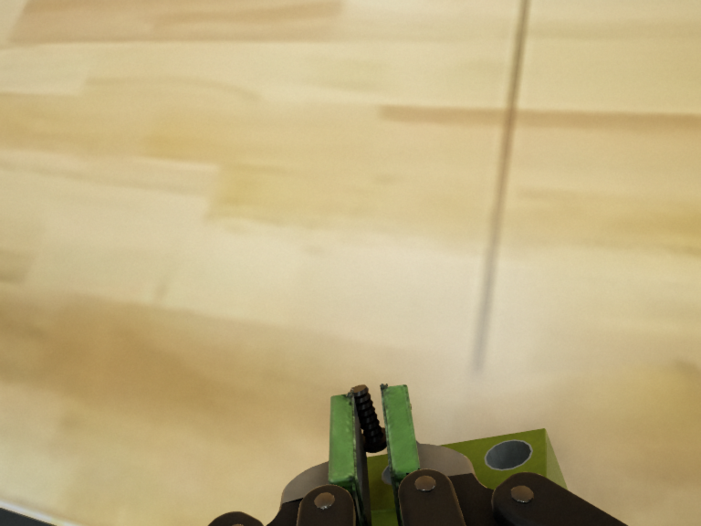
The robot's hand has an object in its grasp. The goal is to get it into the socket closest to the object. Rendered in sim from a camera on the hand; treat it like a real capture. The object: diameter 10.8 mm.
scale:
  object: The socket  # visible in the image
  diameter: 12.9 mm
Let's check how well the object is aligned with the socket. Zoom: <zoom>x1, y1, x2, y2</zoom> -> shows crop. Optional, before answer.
<zoom>300, 340, 480, 520</zoom>
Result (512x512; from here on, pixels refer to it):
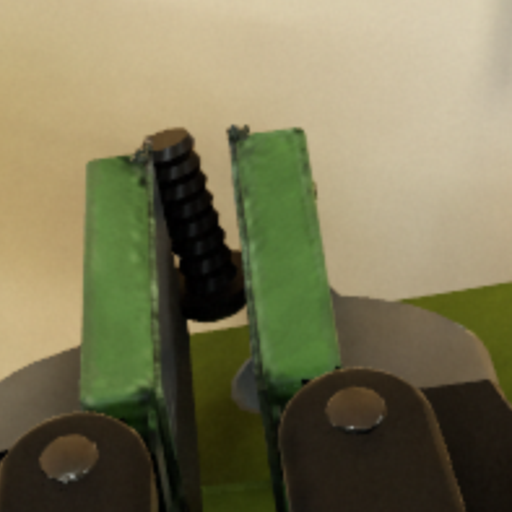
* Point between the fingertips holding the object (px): [205, 229]
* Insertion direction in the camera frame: [0.38, 0.91, 0.16]
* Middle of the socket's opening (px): [290, 371]
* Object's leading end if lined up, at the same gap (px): [251, 279]
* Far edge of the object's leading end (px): [212, 287]
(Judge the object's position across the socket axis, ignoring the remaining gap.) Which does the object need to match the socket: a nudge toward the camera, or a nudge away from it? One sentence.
It needs a nudge away from the camera.
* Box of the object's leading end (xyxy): [178, 282, 262, 333]
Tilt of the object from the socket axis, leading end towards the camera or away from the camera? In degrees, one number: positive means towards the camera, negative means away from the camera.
0
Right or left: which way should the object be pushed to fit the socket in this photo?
It should be pushed to the right.
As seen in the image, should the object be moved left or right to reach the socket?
Right
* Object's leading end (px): [220, 307]
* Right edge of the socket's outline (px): [344, 346]
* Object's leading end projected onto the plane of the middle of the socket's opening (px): [260, 400]
